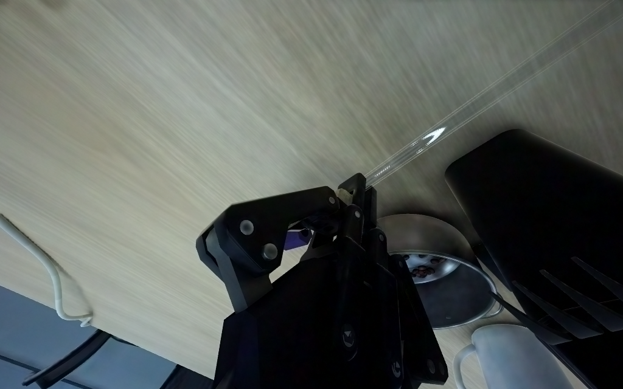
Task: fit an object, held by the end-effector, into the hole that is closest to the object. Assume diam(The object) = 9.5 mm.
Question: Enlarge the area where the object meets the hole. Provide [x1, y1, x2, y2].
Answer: [250, 170, 350, 270]
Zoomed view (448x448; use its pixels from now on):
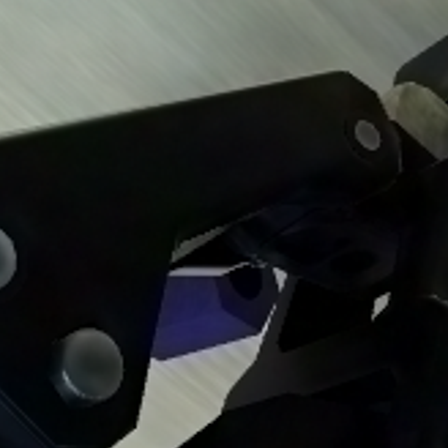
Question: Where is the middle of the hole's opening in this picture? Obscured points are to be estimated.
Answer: (244, 269)
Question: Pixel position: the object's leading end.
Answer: (249, 245)
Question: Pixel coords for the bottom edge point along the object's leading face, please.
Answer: (261, 268)
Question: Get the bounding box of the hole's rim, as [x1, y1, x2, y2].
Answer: [225, 239, 261, 299]
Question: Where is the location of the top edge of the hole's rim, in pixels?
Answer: (235, 239)
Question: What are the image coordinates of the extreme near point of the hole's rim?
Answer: (228, 274)
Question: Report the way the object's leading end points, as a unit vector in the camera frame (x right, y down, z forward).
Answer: [-0.69, 0.54, 0.47]
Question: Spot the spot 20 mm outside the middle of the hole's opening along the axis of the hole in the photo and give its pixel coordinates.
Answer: (332, 241)
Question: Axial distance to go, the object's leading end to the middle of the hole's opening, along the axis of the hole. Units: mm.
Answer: 4 mm
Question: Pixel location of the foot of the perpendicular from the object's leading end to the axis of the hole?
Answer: (262, 263)
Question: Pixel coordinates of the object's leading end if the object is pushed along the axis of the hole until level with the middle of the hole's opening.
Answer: (231, 251)
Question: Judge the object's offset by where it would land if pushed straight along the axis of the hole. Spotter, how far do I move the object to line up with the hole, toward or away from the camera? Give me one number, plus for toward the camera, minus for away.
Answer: -2 mm
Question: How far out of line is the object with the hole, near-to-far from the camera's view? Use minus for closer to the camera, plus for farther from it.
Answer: -2 mm
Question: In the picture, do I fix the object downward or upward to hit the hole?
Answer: Fix it downward in the picture.
